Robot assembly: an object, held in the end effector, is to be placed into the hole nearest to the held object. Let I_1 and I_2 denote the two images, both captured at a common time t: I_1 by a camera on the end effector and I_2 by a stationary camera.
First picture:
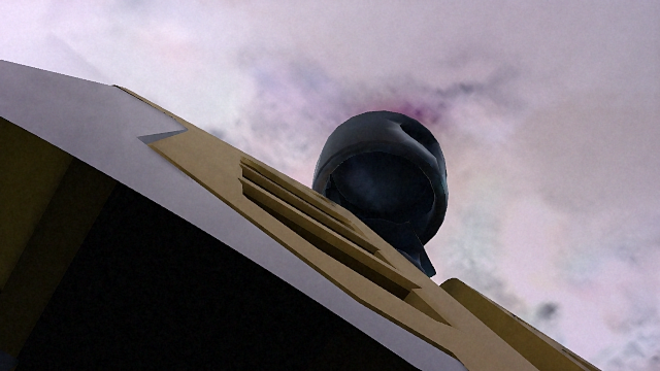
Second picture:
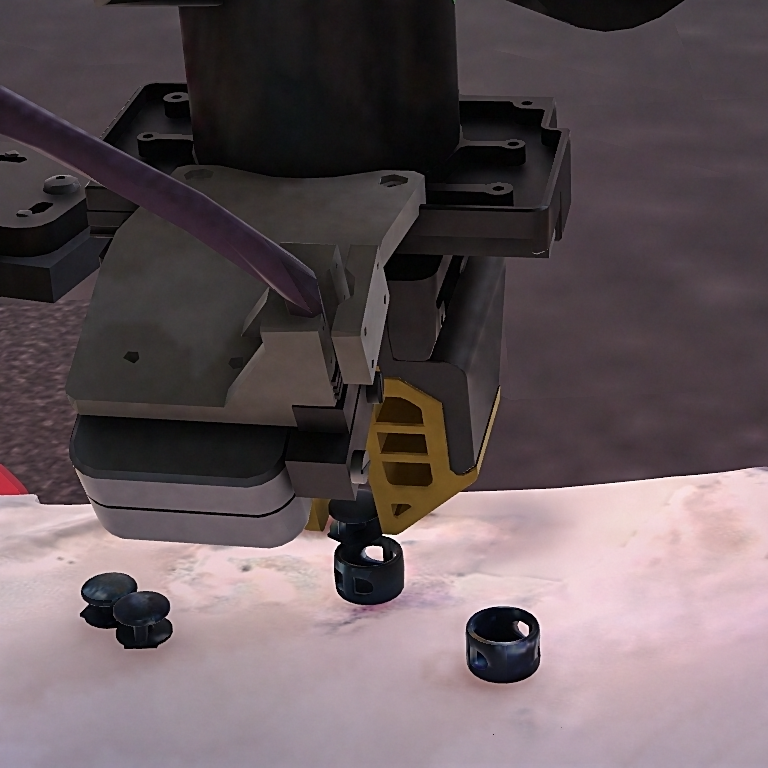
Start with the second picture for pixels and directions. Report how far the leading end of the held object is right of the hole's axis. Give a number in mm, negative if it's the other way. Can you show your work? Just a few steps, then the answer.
Leading end at [357, 530], hole at [368, 550]
Gap along the axis ≈ 1.5 mm
Pushed straight in, it lands at [357, 535]
Its miss has a component of 9.7 px left
Scale that way ≈ 4.23 px/mm
Offset = 9.7 / 4.23 = 2.3 mm
So: -2.3
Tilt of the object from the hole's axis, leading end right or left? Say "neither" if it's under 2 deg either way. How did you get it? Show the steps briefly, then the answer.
Leading end at [357, 530]
10 mm back along its center line: [354, 494]
If it were straight, that would be at [355, 493]
The difference has a component of 0.8 px left
At about 4.25 px/mm, that's 0.8 / 4.25 = 0.2 mm
Its rear end leans asin(0.2 / 10) = 1° that way, so its leading end points right
So: neither
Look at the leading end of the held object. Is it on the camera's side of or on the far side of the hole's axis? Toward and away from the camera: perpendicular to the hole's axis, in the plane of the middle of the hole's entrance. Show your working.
The second picture: leading end at [357, 530], hole at [368, 550]
The first picture: leading end at [373, 266], hole at [378, 204]
Let g be the gap along the axis, d the offset away from the second picture's camera, and s the offset to the right in the second picture
s ≈ -2.3 mm
In the second picture it looks 5.1 mm out along the axis: 0.86 g + 0.51 d = 5.1
In the first picture it looks 7.5 mm out along the axis: 0.48 g + 0.84 d - 0.24 s = 7.5
Solving: g = 1.6 mm, d = 7.4 mm
So: far side
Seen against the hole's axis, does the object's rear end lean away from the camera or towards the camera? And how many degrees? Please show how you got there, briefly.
If it were straight, the object would be seen about 60° from end-on
It's seen about 56° from end-on
Its rear end leans 60 - 56 = 4° towards the camera, so its leading end points away from the camera
So: towards, 4 deg
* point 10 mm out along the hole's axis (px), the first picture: [373, 249]
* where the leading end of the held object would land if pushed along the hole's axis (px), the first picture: [374, 259]
